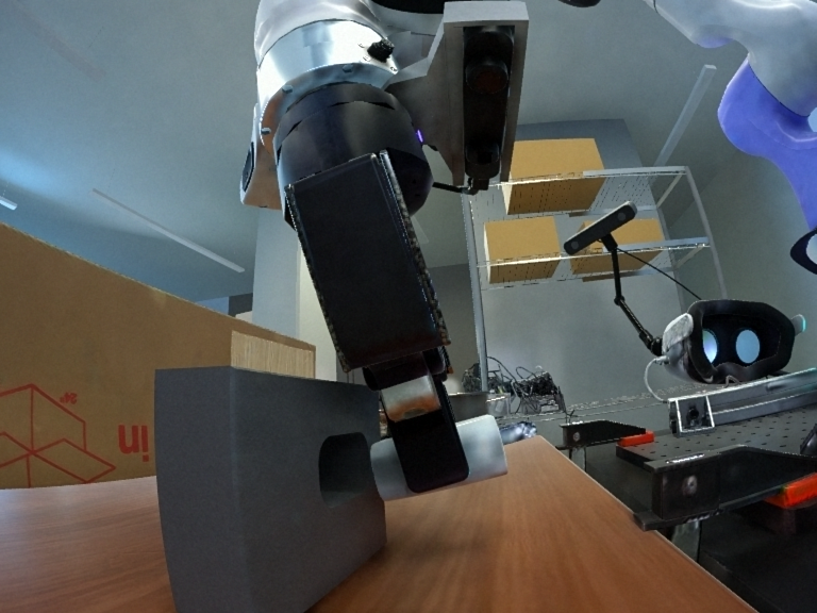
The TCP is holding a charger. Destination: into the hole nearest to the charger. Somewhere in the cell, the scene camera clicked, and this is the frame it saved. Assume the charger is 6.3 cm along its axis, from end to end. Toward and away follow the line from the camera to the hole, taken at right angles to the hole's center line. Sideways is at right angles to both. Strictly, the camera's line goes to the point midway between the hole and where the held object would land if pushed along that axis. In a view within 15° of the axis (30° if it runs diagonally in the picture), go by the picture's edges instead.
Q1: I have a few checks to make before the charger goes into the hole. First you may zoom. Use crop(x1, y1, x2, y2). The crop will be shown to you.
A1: crop(240, 283, 570, 613)
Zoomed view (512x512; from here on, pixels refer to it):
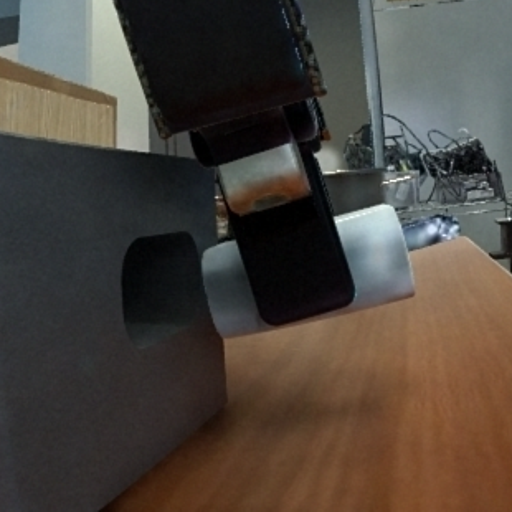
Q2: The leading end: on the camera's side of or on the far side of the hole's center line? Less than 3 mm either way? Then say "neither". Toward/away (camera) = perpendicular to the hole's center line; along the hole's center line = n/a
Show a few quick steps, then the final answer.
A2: Leading end at [222, 288], hole at [165, 285]
Gap along the axis ≈ 4.4 mm
Pushed straight in, it lands at [207, 288]
Its miss has a component of 41.0 px away from the camera
Scale that way ≈ 1.66 px/mm
Offset = 41.0 / 1.66 = 24.7 mm
=> Far side
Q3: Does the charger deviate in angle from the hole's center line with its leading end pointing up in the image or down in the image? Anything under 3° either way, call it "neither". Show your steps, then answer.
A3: Leading end at [222, 288]
50 mm back along its center line: [409, 244]
If it were straight, that would be at [415, 282]
The difference has a component of 39.6 px up in the image
At about 3.9 px/mm, that's 39.6 / 3.9 = 10.2 mm
Its tail end leans asin(10.2 / 50) = 12° that way, so its leading end points down in the image
=> Down
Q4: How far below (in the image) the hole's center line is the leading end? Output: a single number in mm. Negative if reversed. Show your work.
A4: Leading end at [222, 288], hole at [165, 285]
Gap along the axis ≈ 4.4 mm
Pushed straight in, it lands at [207, 288]
Its miss has a component of 1.1 px down in the image
Scale that way ≈ 3.94 px/mm
Offset = 1.1 / 3.94 = 0.3 mm
=> 0.3
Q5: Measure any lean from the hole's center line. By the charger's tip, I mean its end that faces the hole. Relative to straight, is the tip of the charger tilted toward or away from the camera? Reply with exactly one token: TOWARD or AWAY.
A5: TOWARD
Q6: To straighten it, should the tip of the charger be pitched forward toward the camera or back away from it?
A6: The tip should be pitched back away from the camera.
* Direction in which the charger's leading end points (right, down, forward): [-0.97, 0.25, 0.06]
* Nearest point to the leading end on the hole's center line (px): [183, 286]
